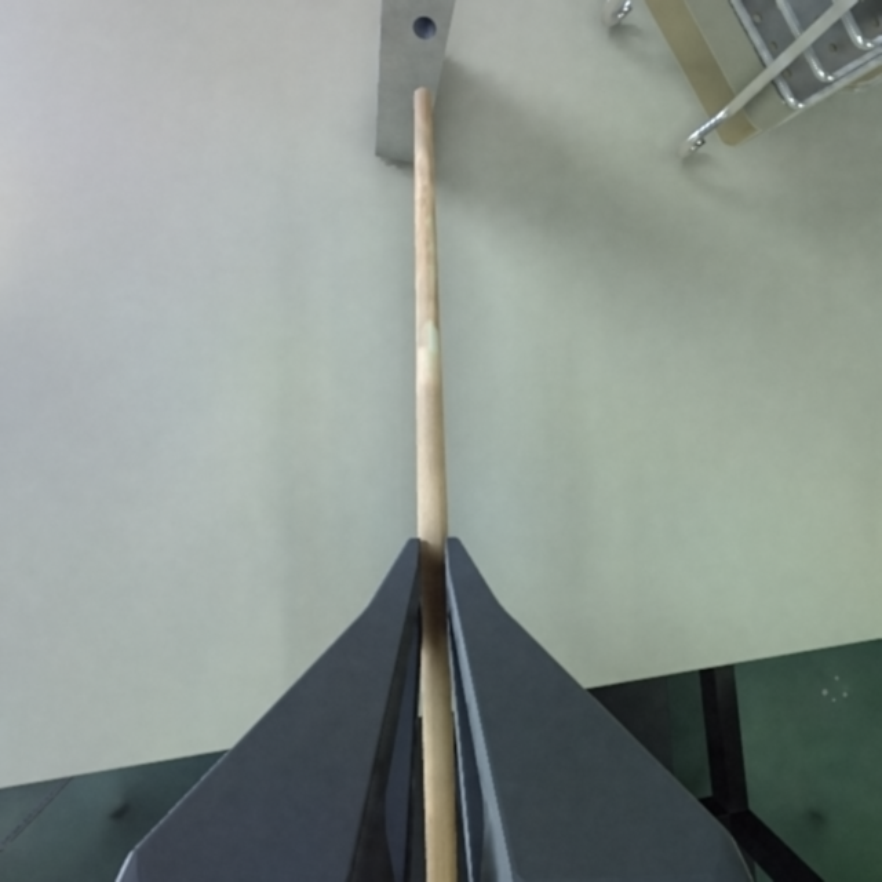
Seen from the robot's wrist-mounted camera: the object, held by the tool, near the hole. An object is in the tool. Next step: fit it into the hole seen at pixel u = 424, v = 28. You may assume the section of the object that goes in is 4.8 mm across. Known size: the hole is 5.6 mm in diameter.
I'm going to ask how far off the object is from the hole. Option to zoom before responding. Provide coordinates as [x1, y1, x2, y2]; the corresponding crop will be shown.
[320, 10, 540, 230]
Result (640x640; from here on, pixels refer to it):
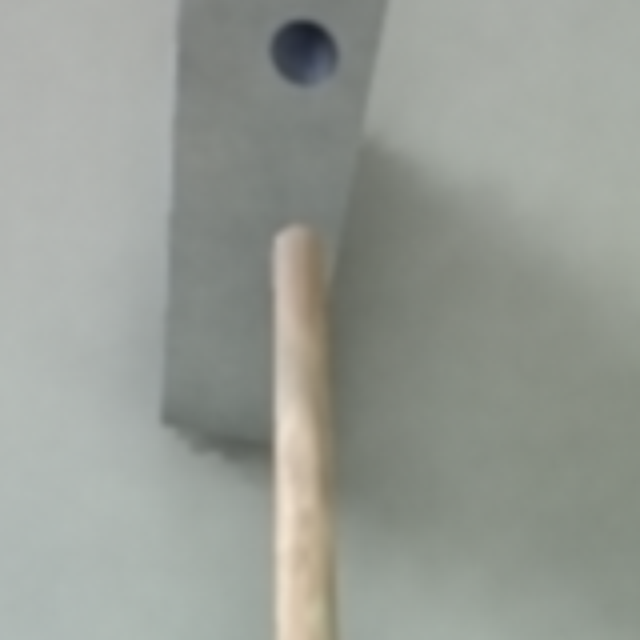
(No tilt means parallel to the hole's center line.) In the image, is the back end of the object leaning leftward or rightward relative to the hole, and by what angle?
Rightward, 3.7°
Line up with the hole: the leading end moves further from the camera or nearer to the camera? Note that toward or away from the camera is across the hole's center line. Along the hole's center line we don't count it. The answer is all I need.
nearer
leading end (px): (299, 243)
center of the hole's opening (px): (304, 53)
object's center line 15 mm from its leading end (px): (303, 413)
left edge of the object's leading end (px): (274, 242)
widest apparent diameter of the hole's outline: 71 px
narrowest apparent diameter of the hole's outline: 66 px
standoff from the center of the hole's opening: 8.2 mm
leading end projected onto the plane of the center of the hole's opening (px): (302, 152)
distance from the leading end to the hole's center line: 8.9 mm
